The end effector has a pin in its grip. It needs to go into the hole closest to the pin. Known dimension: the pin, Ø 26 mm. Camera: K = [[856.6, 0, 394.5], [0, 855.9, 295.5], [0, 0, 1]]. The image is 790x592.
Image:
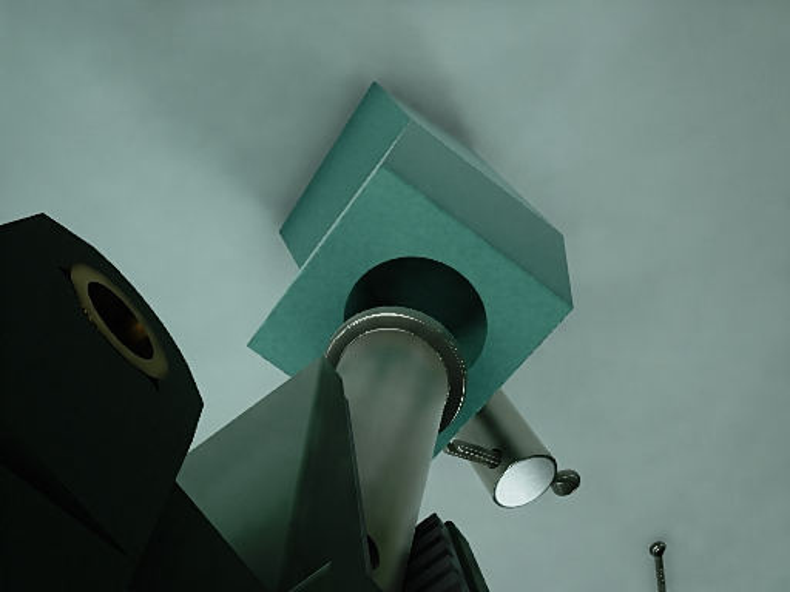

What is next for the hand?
Shift the pin 0.9 mm right and 2.5 mm towards the camera. Then push it straight in.

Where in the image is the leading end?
x=395, y=372

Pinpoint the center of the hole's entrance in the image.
x=414, y=325

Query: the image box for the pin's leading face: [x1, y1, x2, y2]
[324, 305, 467, 436]

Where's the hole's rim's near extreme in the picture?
x=434, y=259

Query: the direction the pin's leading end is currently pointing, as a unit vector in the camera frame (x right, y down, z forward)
[0.16, -0.35, 0.92]

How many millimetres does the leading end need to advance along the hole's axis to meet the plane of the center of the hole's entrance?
16.6 mm

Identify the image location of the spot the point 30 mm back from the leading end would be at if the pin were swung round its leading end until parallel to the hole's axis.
x=367, y=465

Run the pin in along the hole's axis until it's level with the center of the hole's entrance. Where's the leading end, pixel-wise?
x=407, y=334
